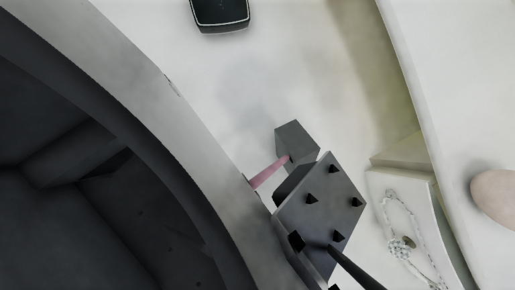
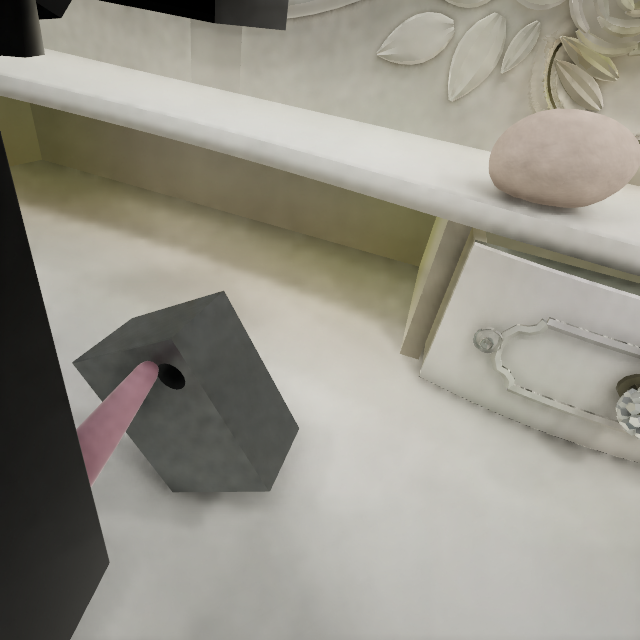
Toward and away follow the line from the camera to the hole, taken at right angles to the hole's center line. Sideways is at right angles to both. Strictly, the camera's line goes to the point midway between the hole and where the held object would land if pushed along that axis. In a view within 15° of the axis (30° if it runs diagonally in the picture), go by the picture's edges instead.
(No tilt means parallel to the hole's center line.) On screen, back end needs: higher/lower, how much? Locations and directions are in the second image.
Higher, 7.3°
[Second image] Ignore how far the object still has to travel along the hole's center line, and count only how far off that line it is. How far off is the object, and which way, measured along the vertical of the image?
5 mm toward the top
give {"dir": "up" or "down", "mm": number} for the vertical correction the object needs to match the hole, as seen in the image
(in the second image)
{"dir": "down", "mm": 5}
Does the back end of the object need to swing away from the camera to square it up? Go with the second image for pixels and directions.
Yes
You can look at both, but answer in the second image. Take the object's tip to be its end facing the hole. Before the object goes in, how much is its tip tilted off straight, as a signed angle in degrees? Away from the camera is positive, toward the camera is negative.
+8.3°
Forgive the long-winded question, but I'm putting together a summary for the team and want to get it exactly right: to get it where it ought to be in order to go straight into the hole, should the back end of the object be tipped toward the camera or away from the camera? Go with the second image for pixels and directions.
Away
